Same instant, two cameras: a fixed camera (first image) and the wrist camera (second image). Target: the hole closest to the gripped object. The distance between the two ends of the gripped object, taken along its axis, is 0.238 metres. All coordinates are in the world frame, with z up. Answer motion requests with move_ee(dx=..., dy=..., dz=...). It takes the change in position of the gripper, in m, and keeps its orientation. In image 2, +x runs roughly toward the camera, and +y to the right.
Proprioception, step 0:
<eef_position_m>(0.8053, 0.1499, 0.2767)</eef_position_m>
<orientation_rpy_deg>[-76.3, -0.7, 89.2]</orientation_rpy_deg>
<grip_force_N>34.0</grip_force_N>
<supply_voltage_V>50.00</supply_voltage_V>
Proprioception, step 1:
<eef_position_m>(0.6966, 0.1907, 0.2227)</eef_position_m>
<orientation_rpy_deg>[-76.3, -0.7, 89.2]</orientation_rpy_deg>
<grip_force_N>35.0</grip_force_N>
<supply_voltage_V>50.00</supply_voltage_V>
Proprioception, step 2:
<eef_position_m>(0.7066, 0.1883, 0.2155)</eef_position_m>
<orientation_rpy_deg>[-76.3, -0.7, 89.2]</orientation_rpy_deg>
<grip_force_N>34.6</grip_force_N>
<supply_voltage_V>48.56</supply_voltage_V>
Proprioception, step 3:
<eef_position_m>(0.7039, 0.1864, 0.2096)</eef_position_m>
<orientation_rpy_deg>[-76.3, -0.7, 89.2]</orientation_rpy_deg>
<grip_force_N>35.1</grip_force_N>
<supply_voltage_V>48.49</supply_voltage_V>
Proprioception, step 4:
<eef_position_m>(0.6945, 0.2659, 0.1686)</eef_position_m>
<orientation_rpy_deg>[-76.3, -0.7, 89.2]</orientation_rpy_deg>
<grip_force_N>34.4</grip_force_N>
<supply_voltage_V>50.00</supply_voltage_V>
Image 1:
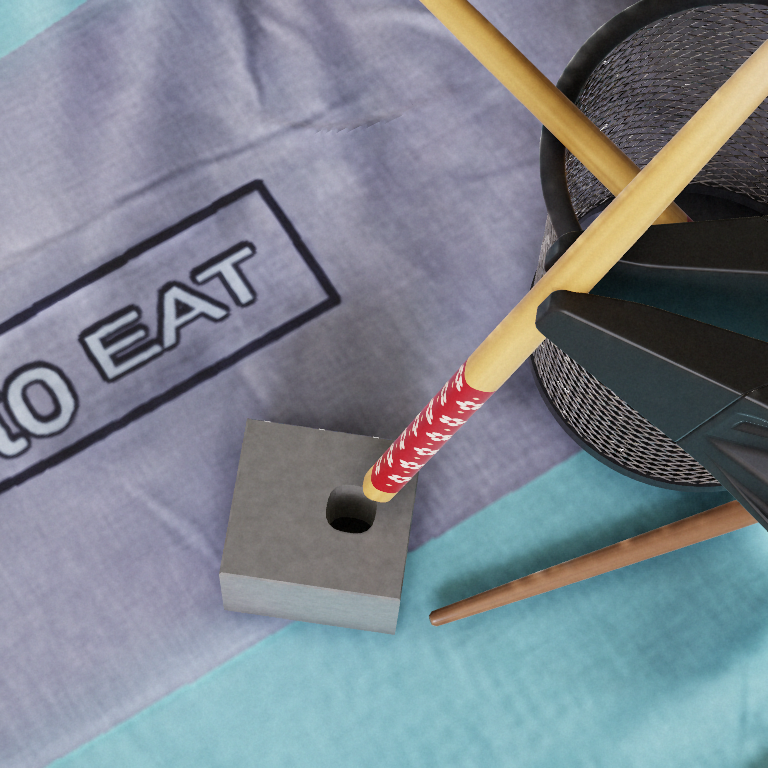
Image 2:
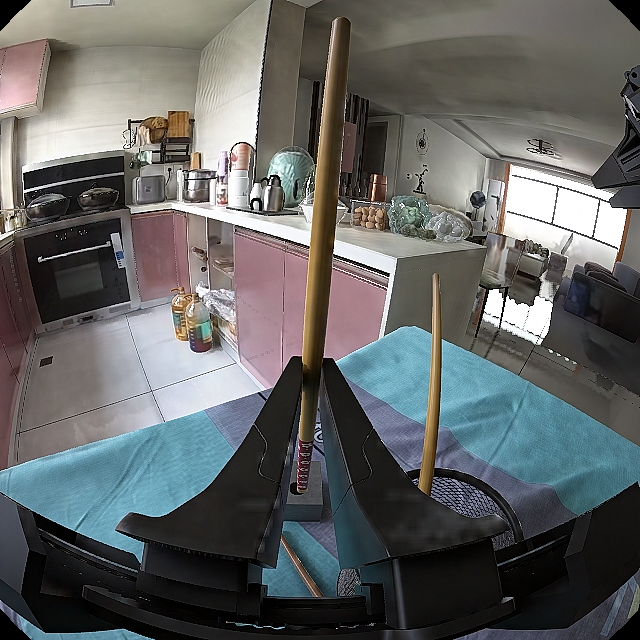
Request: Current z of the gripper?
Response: 0.1686

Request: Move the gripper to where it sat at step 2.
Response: move_ee(dx=0.0121, dy=-0.0776, dz=0.0469)

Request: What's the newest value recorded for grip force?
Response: 34.4 N
